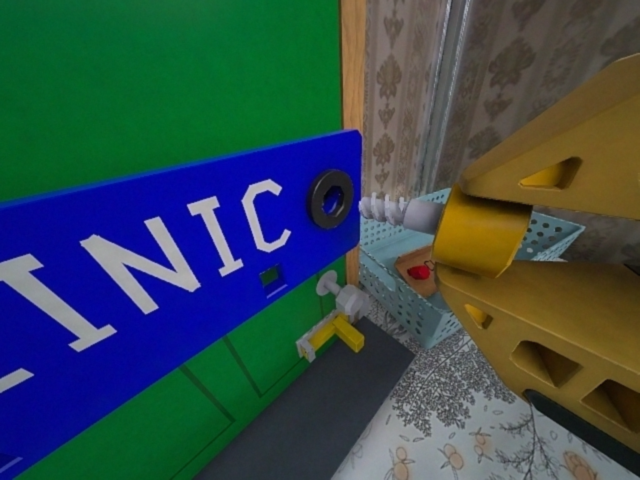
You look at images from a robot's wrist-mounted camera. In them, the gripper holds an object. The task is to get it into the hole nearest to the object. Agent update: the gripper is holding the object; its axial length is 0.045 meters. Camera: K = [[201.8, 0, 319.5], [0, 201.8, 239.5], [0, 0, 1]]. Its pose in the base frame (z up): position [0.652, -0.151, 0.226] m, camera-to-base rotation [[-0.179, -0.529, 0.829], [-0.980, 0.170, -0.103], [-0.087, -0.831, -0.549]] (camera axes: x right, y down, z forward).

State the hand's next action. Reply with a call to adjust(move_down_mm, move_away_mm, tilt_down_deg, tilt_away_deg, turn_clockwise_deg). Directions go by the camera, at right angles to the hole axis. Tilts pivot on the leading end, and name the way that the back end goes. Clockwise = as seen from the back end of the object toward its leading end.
adjust(2.3, -5.5, 5, -10, 0)
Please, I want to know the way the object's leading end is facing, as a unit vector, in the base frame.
[0.73, 0.68, 0.01]
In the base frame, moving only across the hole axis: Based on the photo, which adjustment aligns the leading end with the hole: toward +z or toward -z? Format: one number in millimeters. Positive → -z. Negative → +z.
-0.8
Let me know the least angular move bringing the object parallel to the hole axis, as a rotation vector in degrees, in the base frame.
[0, 1, -12]
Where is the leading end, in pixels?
(362, 204)
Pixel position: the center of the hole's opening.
(334, 201)
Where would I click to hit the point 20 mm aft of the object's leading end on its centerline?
(416, 215)
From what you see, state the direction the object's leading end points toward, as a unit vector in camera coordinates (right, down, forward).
[-0.80, -0.28, 0.53]
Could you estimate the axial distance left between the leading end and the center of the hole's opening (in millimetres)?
9.3
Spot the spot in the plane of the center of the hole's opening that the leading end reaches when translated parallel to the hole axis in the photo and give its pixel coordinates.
(344, 198)
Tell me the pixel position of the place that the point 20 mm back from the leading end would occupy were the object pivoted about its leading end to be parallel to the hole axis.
(411, 219)
